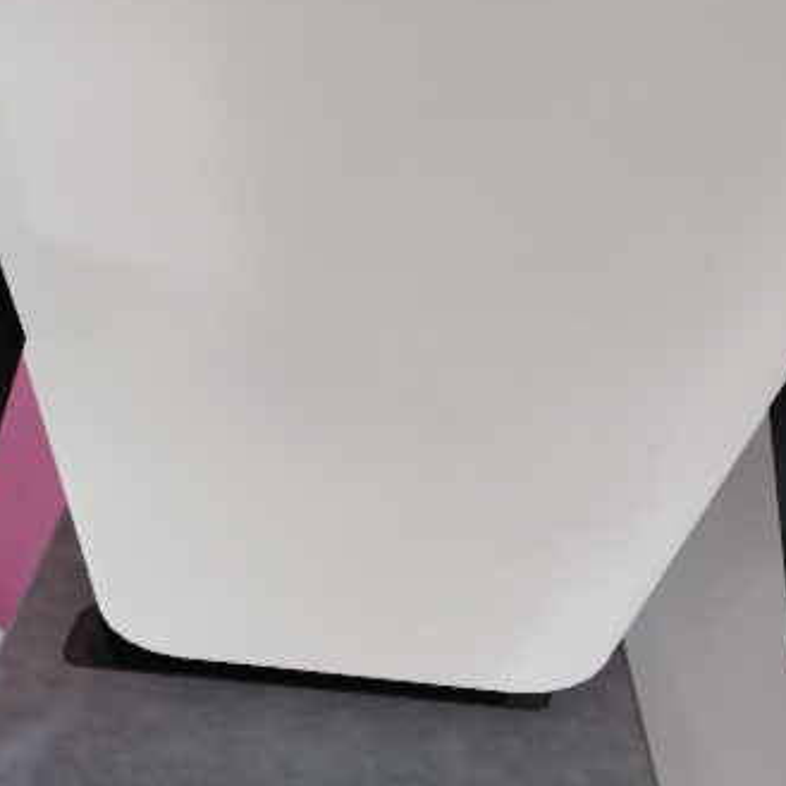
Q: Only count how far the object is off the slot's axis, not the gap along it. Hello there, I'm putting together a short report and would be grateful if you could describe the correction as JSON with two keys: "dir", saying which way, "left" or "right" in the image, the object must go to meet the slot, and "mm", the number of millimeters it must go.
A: {"dir": "left", "mm": 6.9}

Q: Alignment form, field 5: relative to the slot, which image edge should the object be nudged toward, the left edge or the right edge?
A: Left edge

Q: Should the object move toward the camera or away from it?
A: away

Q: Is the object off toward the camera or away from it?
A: toward

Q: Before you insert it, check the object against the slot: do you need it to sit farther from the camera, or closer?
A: Farther
